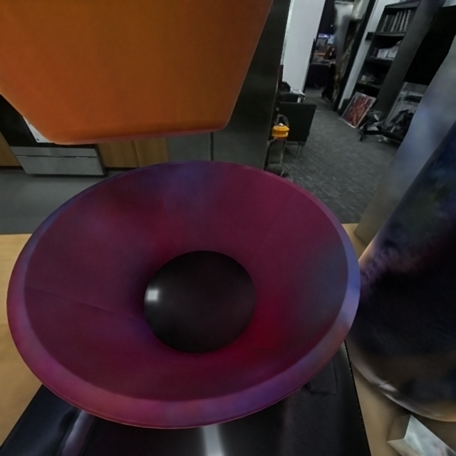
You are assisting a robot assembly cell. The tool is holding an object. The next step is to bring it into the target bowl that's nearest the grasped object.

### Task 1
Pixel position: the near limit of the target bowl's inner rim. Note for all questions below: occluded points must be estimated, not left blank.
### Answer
[240, 389]

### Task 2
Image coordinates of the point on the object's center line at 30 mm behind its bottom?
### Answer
[127, 41]

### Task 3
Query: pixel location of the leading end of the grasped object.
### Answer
[148, 137]

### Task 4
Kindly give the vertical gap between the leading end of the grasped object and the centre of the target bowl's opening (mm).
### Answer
26 mm

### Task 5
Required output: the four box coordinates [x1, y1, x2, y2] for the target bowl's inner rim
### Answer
[28, 163, 345, 395]

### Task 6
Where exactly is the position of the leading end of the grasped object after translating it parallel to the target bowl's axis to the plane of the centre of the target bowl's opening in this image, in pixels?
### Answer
[159, 193]

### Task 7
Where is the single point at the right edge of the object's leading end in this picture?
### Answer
[225, 130]

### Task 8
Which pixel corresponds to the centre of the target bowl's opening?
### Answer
[199, 223]

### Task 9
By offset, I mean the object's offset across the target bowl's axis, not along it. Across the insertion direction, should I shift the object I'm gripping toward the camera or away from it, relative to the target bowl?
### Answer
I should shift it toward the camera.

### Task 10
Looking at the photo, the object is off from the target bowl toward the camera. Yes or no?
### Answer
No

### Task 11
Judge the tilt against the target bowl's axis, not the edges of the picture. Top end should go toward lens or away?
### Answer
toward

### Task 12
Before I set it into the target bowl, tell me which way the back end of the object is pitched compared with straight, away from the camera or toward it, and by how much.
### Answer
Away from the camera by 20°

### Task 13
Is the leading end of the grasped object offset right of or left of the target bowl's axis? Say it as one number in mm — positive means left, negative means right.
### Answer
+15

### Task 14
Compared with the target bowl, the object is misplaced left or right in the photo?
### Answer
Left

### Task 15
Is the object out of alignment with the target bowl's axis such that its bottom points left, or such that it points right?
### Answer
right

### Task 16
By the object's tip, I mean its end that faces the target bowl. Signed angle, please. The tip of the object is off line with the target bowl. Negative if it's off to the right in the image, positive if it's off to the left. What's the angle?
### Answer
-3°
